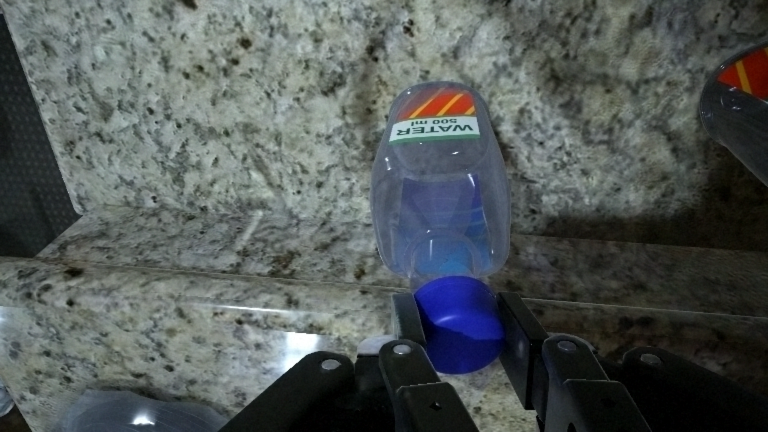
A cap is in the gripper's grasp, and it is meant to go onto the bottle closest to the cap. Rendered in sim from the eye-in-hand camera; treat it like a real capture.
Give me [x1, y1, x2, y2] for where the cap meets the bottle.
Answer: [370, 210, 550, 390]
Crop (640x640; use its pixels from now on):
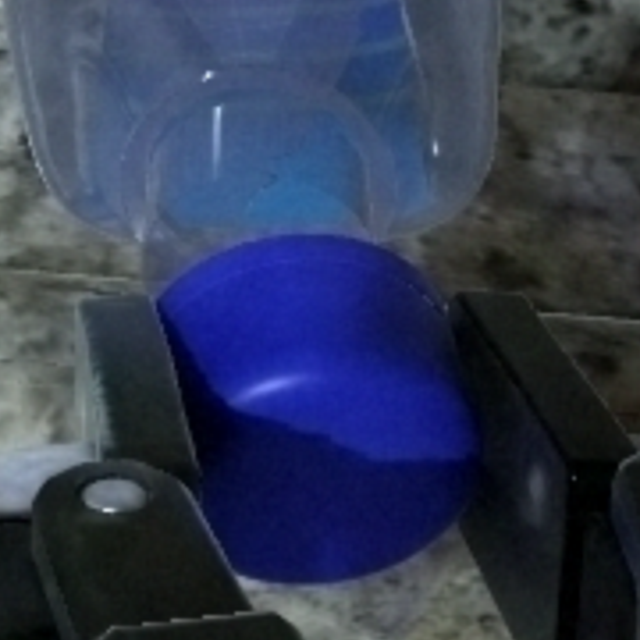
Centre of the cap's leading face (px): [291, 348]
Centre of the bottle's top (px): [258, 271]
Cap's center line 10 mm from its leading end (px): [307, 424]
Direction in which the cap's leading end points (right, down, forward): [-0.03, -0.56, 0.83]
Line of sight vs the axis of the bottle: 40°
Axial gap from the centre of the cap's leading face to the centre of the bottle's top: 15 mm
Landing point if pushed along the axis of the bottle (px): [288, 250]
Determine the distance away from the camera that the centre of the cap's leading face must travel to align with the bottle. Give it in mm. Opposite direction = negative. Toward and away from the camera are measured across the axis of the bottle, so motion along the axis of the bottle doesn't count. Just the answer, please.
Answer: +3
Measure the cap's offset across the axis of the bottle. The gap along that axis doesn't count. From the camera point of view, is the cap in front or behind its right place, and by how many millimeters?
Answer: In front, 3 mm
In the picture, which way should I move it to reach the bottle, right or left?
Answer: left
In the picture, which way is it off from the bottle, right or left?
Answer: right
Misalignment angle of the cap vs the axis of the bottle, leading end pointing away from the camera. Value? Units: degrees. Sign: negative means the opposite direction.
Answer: -3
